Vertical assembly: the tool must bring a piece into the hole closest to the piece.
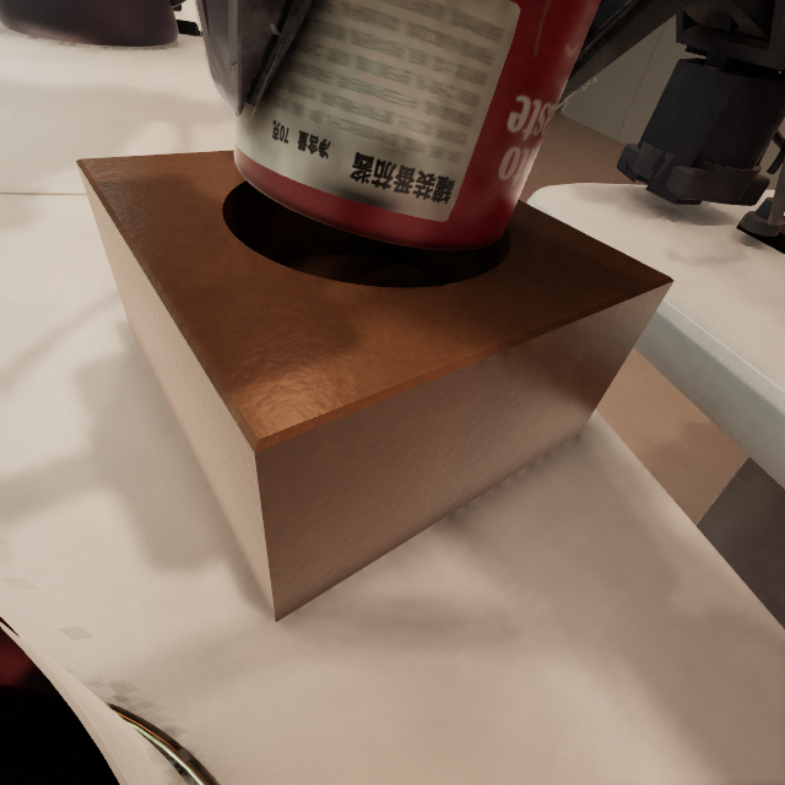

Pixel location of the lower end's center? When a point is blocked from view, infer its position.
(375, 193)
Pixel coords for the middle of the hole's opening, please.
(371, 213)
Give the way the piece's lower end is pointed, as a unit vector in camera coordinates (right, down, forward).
[-0.25, 0.75, 0.60]
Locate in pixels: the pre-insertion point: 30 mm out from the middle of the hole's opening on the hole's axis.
(390, 22)
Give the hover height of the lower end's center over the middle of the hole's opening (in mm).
4.0 mm
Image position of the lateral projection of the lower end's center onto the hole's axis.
(373, 193)
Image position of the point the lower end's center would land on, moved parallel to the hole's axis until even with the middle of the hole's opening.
(373, 213)
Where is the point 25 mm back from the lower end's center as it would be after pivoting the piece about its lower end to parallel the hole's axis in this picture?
(391, 30)
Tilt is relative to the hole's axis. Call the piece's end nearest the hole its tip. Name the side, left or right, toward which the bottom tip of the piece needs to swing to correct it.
right
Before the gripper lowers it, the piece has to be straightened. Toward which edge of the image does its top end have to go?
Left
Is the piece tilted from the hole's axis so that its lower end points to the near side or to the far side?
Near side
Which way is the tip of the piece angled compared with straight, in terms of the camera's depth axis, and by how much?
Toward the camera, 4°
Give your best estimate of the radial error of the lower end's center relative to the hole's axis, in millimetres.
0.3 mm
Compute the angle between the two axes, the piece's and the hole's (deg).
8 degrees
